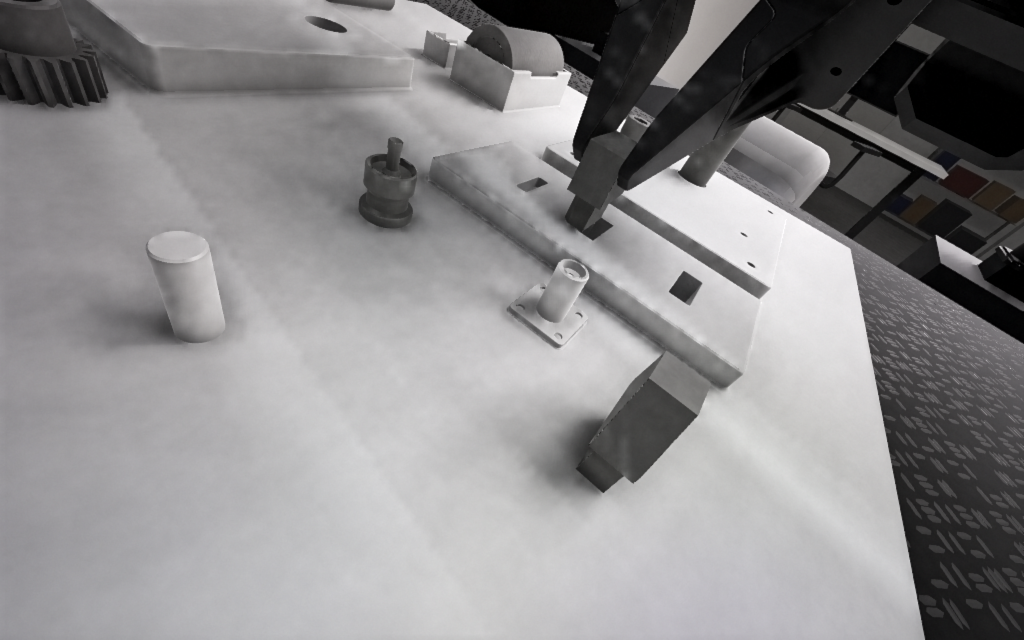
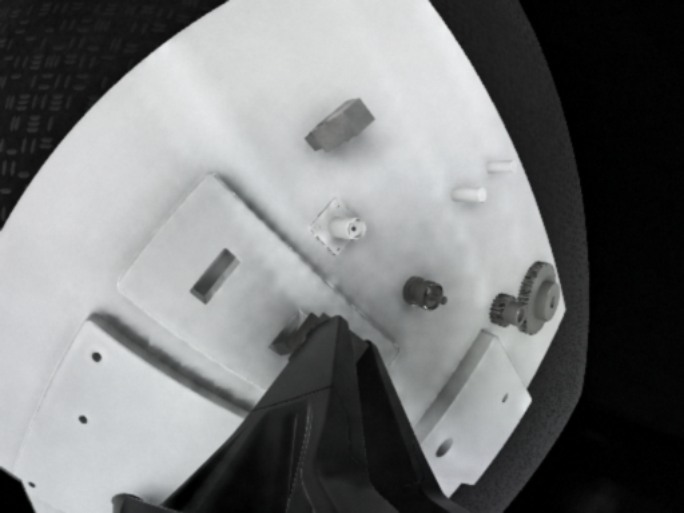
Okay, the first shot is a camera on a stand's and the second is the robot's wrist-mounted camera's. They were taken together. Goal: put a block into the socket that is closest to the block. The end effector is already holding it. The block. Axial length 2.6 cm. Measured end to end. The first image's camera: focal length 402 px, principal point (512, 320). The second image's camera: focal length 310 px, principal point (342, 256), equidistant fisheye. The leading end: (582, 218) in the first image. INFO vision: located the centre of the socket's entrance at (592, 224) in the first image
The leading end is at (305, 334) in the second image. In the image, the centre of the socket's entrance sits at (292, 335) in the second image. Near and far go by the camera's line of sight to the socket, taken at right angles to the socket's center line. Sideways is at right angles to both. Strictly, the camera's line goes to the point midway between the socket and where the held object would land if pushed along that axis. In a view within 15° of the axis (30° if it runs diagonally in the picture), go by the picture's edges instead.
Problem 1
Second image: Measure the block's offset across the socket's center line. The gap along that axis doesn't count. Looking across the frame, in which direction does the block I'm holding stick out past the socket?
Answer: To the right.
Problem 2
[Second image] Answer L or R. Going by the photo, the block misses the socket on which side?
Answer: R
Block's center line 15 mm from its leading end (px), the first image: (603, 178)
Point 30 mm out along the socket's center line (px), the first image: (638, 140)
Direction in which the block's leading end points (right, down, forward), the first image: [-0.32, 0.67, 0.67]
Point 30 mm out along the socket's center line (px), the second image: (328, 371)
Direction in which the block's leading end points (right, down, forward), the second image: [-0.50, -0.13, 0.86]
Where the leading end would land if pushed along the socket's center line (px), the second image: (304, 332)
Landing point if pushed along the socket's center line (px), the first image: (580, 222)
